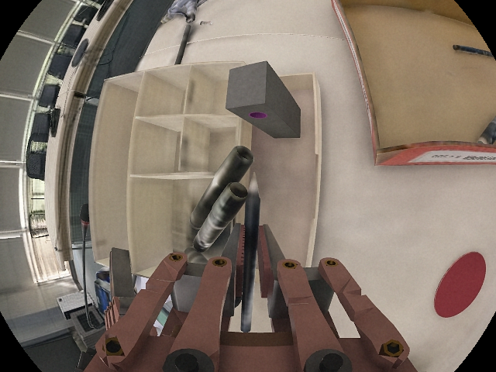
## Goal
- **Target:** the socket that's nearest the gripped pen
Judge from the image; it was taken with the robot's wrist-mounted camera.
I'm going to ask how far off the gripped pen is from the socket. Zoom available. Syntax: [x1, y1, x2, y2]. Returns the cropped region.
[190, 90, 340, 240]
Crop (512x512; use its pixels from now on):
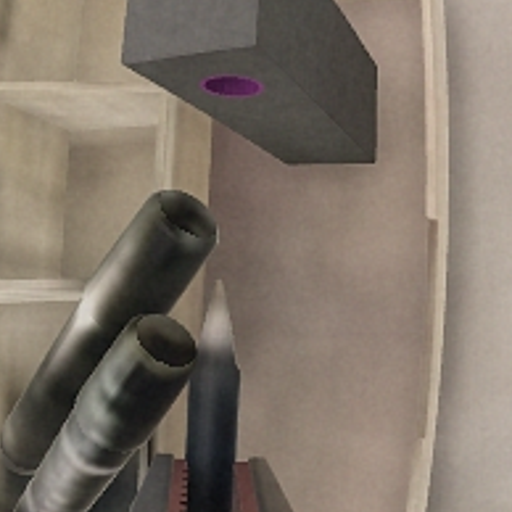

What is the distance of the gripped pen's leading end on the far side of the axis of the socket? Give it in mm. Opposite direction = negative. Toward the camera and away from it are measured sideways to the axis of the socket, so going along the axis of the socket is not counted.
+2.8
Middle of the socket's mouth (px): (231, 86)
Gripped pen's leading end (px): (219, 279)
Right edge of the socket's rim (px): (259, 88)
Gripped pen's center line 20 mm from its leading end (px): (214, 376)
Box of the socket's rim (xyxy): [204, 77, 259, 95]
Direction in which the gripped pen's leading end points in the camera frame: [0.05, -1.00, -0.06]
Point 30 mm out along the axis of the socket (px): (223, 228)
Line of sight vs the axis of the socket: 70.4°
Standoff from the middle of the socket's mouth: 40.2 mm
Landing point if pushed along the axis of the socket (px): (230, 91)
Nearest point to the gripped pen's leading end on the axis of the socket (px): (220, 278)
